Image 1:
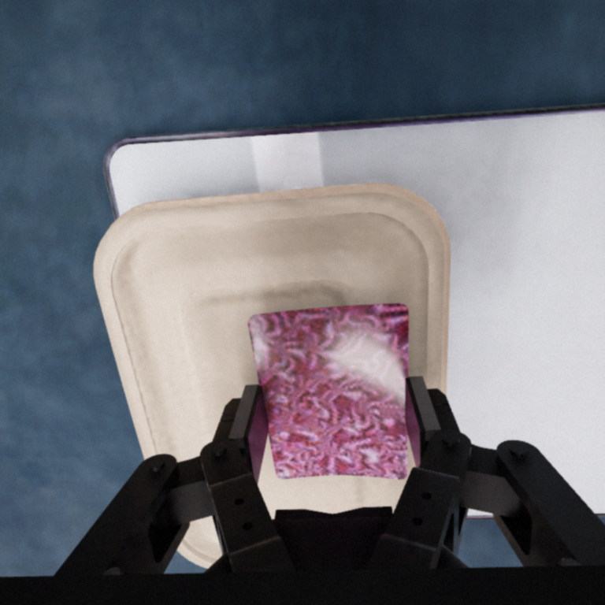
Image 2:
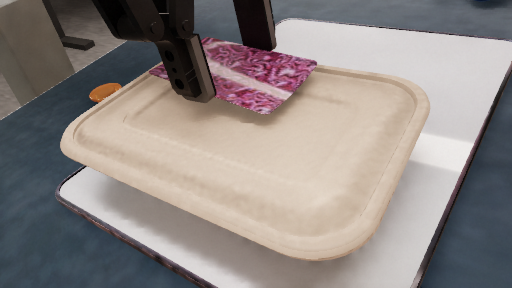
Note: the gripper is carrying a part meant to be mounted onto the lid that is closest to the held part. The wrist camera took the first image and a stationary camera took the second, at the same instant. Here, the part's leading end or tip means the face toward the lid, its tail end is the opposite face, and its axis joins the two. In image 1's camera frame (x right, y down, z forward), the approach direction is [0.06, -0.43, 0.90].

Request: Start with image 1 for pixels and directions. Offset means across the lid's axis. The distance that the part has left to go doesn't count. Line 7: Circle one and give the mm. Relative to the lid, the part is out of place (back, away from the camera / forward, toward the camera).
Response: Forward, toward the camera, 22 mm
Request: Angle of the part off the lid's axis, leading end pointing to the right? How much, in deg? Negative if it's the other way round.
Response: -2
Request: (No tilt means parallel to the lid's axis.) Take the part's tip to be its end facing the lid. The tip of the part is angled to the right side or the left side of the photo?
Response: It is angled to the left side.
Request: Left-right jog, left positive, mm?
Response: 22 mm
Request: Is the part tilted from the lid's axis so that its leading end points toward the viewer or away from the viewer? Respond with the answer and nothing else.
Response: toward
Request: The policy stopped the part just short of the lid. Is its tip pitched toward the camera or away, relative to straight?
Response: Its tip is pitched toward the camera.
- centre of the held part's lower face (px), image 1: (338, 399)
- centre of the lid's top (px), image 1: (282, 421)
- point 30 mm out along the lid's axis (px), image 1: (275, 471)
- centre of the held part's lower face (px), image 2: (234, 71)
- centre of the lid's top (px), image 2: (236, 115)
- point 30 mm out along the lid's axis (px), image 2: (225, 67)
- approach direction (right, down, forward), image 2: [0.16, 0.78, 0.60]
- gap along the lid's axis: 11 mm
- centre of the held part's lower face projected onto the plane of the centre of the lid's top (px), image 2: (237, 87)
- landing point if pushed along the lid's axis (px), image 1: (338, 384)
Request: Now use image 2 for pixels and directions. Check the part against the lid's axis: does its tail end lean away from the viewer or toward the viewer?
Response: toward
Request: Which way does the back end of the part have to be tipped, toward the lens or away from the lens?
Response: Away from the lens
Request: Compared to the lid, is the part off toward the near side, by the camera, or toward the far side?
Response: Toward the far side, 31 mm.
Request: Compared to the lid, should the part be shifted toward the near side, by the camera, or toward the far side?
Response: Toward the near side, 31 mm.
